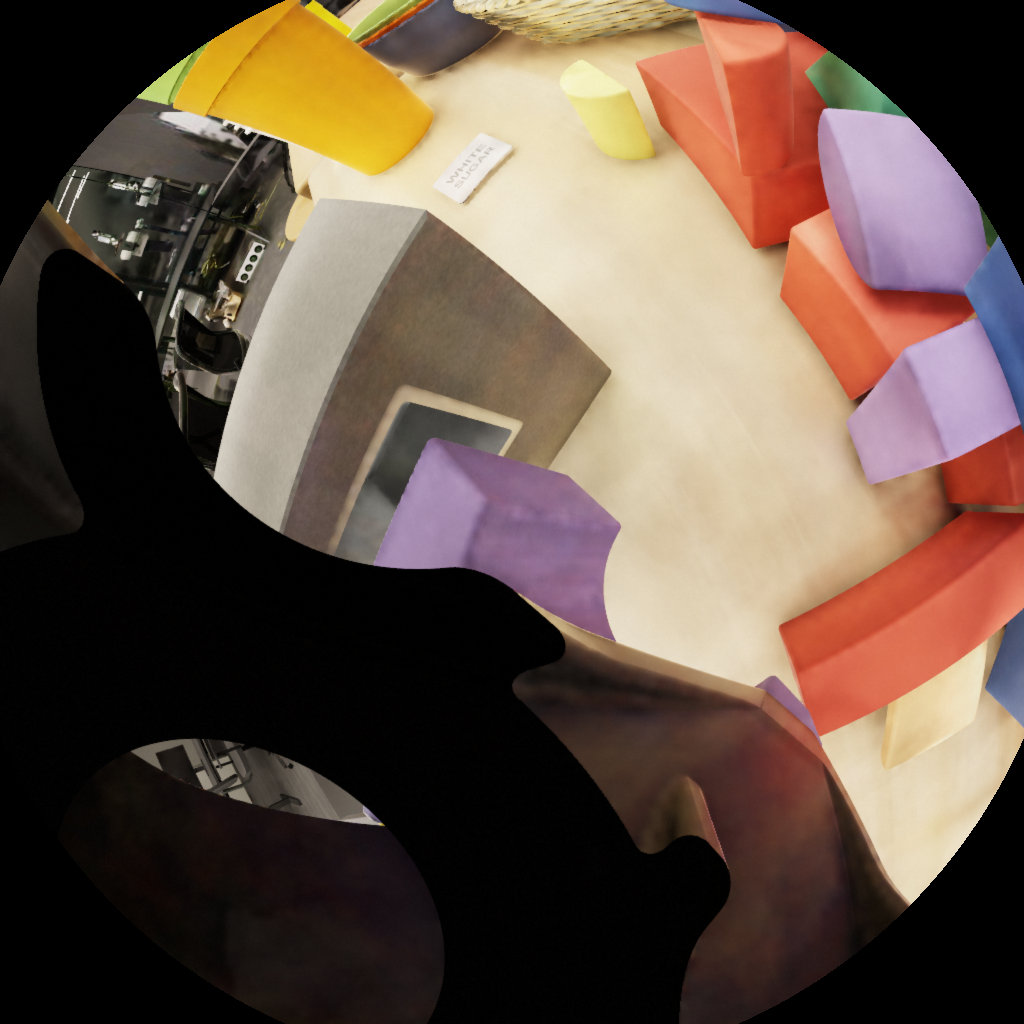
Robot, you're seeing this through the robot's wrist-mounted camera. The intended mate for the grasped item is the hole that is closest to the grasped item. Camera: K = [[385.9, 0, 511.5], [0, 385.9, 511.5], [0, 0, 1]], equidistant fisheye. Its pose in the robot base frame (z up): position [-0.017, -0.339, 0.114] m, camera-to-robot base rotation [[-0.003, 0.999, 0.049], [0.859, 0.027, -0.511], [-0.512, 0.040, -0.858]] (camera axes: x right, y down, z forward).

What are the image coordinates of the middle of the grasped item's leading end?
(462, 538)
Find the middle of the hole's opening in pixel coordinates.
(423, 496)
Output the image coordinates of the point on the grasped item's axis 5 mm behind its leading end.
(474, 554)
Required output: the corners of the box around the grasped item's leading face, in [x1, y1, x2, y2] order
[354, 433, 568, 606]
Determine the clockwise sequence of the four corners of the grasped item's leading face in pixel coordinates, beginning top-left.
(427, 433), (568, 472), (485, 600), (354, 606)
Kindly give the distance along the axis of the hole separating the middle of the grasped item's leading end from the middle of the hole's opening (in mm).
15.0 mm
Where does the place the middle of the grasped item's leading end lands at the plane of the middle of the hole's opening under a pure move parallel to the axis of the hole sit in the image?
(420, 494)
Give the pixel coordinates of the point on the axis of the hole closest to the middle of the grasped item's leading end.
(465, 540)
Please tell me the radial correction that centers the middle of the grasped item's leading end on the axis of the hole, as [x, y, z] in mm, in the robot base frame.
[0.5, -0.4, -1.4]
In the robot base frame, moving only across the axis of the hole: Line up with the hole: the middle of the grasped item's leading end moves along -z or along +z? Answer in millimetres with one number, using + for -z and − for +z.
+1.4
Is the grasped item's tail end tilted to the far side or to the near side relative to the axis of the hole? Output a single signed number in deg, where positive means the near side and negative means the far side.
+15
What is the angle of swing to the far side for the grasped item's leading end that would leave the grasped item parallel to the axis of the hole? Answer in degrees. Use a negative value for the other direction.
-15
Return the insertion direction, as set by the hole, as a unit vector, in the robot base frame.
[-0.60, -0.80, 0.00]
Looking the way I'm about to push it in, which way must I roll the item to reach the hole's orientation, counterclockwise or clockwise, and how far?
Clockwise, 3°.
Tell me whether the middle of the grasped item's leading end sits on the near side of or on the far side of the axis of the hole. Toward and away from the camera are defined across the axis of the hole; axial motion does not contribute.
near side
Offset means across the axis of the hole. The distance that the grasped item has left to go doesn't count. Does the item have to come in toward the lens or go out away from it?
out
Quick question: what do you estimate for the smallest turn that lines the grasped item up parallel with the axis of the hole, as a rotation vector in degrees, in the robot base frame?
[-13, 10, -1]
